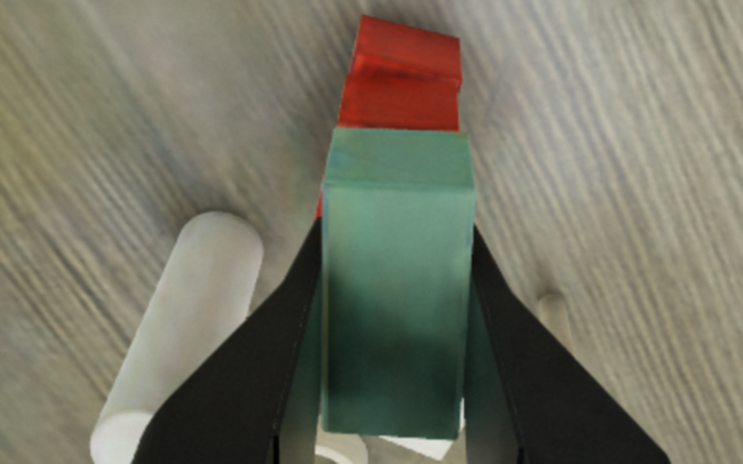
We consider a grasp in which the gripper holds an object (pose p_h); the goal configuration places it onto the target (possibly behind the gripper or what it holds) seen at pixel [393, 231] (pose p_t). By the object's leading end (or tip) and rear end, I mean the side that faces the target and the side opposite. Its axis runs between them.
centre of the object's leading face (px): [396, 249]
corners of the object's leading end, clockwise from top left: [333, 125], [468, 130], [454, 362], [331, 355]
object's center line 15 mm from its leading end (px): [395, 283]
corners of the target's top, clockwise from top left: [335, 122], [462, 128], [446, 331], [333, 323]
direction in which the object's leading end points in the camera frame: [0.09, -0.34, 0.94]
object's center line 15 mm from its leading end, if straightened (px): [394, 288]
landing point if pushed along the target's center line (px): [398, 212]
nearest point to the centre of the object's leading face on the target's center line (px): [391, 269]

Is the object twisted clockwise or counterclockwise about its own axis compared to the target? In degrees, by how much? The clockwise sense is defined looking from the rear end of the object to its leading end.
0°

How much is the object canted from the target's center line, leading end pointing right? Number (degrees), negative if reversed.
0

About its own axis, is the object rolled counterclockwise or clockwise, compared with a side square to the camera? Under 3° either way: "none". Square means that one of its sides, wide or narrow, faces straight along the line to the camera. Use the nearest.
none

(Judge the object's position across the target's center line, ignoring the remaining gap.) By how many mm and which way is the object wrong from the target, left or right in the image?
0.9 mm right

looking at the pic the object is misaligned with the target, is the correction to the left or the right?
to the left

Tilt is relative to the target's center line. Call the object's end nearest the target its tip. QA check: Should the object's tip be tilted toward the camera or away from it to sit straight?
The tip should be tilted 5° toward the camera.

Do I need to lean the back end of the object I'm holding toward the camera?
No.

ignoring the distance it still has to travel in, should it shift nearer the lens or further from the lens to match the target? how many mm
further from the lens, 5.8 mm

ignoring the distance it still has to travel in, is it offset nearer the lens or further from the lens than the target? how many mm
nearer the lens, 5.8 mm
